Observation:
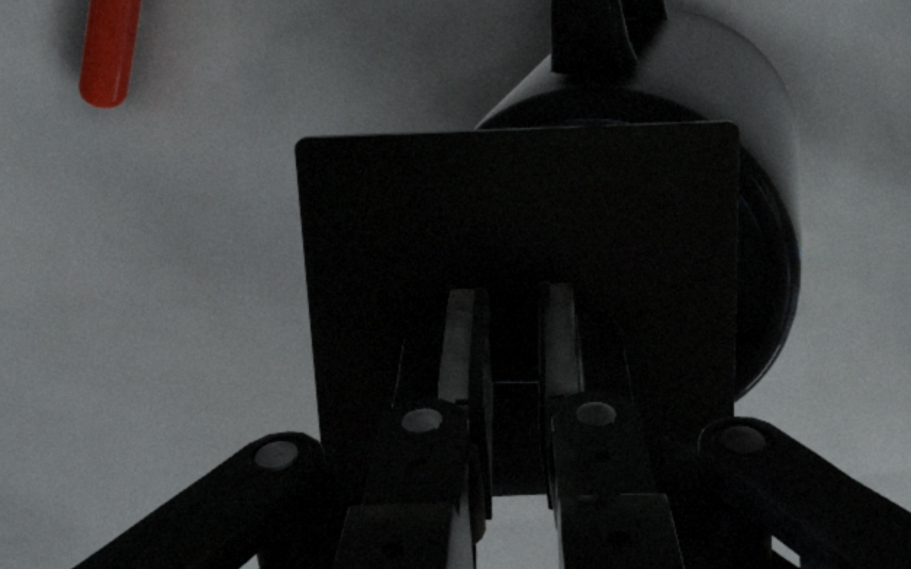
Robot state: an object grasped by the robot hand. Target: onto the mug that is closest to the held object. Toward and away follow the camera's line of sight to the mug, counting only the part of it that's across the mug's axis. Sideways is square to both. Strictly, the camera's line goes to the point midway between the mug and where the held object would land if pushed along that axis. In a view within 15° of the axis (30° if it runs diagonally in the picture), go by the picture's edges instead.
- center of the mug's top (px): (601, 277)
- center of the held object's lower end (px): (523, 332)
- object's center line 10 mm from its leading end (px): (525, 354)
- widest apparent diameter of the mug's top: 376 px
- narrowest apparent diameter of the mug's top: 328 px
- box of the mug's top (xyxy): [424, 100, 791, 436]
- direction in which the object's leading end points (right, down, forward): [-0.02, -0.25, 0.97]
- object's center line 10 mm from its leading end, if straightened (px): (510, 359)
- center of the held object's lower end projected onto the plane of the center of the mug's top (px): (563, 256)
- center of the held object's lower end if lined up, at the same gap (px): (567, 357)
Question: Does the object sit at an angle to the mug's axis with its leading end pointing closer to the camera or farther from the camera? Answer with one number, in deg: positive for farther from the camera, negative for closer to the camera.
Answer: 12
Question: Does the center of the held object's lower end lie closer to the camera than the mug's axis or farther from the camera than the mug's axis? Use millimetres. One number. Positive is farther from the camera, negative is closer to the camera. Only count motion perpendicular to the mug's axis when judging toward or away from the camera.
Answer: -0.6
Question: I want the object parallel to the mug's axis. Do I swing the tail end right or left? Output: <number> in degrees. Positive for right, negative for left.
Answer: -12
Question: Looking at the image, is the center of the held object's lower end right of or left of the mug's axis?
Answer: left
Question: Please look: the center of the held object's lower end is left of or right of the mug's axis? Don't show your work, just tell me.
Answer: left
